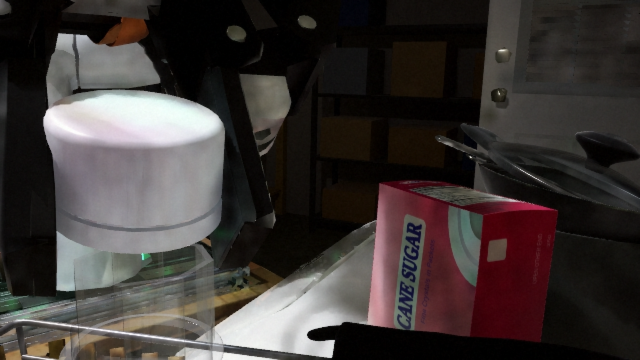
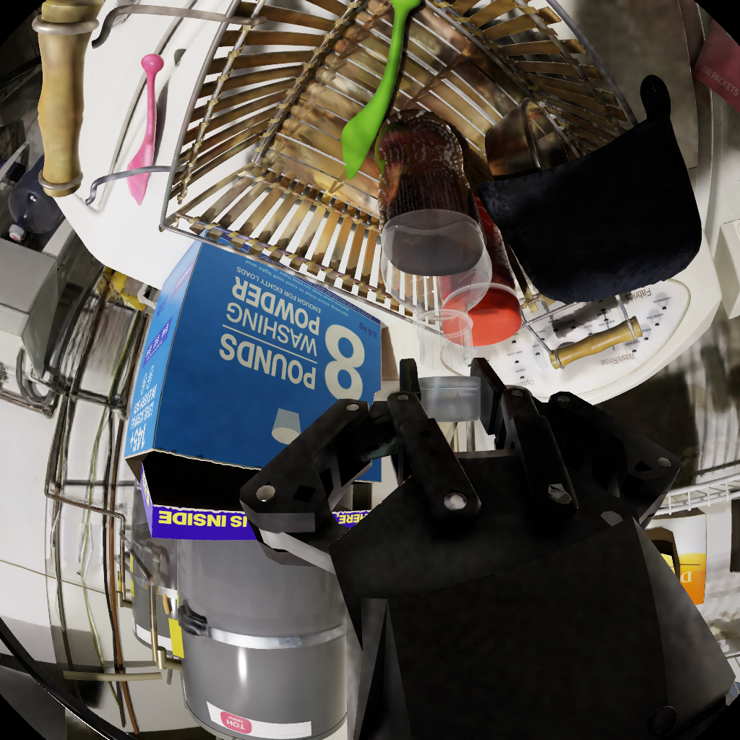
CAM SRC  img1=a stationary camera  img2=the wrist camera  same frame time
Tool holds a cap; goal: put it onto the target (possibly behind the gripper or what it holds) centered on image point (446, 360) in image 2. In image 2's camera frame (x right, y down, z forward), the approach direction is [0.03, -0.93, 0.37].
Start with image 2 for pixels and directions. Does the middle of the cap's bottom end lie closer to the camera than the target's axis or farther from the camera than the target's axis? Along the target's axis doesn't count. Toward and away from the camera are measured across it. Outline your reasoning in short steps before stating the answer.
Image 2: leading end at (447, 378), target at (446, 360)
Image 1: leading end at (137, 209), target at (143, 259)
Let g be the gap along the axis, d the offset away from image 2's camera, and s the offset to the right in image 2
s ≈ -0.2 mm
In image 2 it looks 8.3 mm out along the axis: 0.92 g + 0.39 d = 8.3
In image 1 it looks 9.6 mm out along the axis: 0.94 g - 0.31 d + 0.1 s = 9.6
Solving: g = 9.7 mm, d = -1.6 mm
=> closer
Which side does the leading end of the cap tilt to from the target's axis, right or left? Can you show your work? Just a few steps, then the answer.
Leading end at (447, 378)
10 mm back along its center line: (447, 400)
If it were straight, that would be at (448, 399)
The difference has a component of 0.7 px left
At about 2.17 px/mm, that's 0.7 / 2.17 = 0.3 mm
Its rear end leans asin(0.3 / 10) = 2° that way, so its leading end points right
=> right
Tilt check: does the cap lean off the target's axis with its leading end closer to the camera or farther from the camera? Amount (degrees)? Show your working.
If it were straight, the cap would be seen about 70° from end-on
It's seen about 86° from end-on
Its rear end leans 86 - 70 = 16° farther from the camera, so its leading end points closer to the camera
=> 16° closer
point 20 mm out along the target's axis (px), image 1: (139, 157)
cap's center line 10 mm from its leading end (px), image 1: (138, 162)
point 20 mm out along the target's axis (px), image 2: (448, 401)
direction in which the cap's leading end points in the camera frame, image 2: [0.00, -0.99, 0.11]
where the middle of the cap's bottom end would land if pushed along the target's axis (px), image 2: (446, 359)
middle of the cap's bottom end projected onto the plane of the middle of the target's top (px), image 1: (139, 257)
